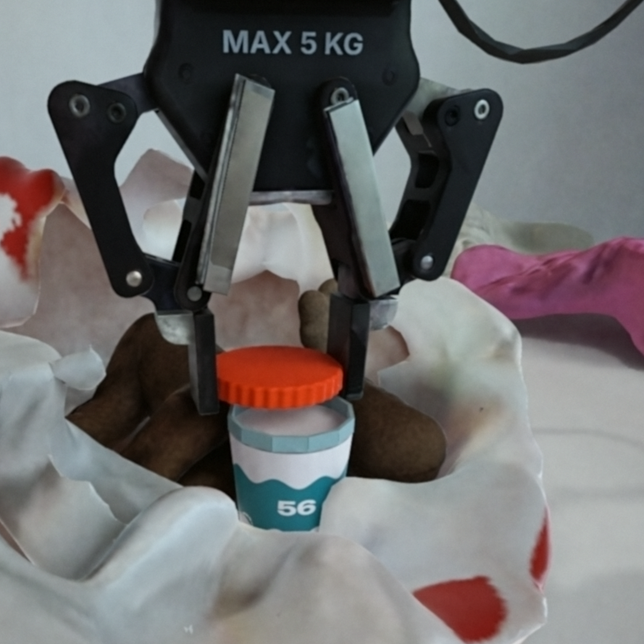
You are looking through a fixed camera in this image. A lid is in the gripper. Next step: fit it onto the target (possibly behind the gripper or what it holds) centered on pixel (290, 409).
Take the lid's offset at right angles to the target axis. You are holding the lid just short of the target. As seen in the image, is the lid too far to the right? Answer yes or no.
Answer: No
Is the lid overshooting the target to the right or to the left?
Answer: left
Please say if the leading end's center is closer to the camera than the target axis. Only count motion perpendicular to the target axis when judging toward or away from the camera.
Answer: No
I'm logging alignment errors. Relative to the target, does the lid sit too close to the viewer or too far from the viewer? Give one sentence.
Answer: It sits too far from the viewer.
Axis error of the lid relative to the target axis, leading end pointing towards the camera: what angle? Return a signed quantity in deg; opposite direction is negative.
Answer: +0.8
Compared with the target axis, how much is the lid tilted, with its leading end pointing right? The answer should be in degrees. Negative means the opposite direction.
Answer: -0.5
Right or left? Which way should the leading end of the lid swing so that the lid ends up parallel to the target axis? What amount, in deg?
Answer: Right, 0.5°
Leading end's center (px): (273, 383)
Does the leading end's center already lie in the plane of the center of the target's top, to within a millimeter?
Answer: No
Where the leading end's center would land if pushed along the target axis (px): (273, 393)
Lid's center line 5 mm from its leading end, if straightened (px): (273, 371)
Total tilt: 0.9°
